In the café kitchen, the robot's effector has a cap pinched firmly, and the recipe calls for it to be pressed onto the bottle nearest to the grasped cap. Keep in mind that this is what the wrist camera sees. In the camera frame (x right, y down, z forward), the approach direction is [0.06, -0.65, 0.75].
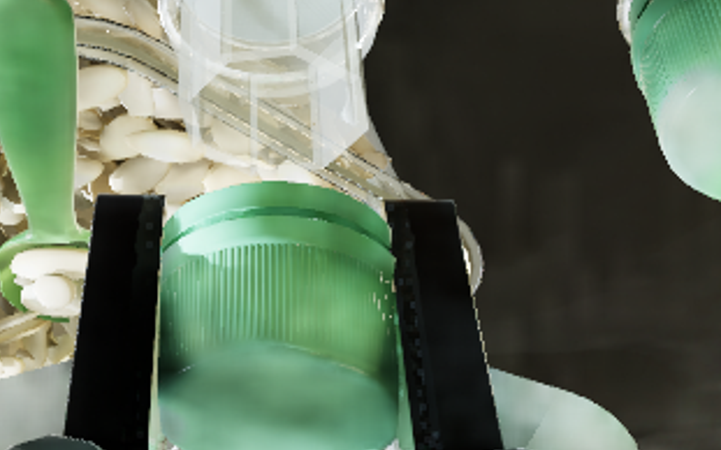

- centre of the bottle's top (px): (273, 113)
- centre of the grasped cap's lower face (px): (275, 250)
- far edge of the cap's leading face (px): (277, 314)
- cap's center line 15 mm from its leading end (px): (278, 381)
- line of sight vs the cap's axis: 56 degrees
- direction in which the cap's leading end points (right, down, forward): [0.06, -0.71, 0.70]
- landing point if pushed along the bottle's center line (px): (273, 158)
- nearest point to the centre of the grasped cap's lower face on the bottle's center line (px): (276, 206)

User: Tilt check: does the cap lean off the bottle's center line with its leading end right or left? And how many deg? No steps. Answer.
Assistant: right, 1 degree

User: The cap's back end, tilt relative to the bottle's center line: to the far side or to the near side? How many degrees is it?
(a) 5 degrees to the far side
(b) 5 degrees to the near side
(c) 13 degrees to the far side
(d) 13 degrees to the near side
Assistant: a

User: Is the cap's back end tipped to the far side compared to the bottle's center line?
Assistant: yes

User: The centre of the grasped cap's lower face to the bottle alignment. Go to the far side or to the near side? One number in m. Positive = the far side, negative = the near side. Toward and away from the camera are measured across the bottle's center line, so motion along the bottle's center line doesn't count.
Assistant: -0.007
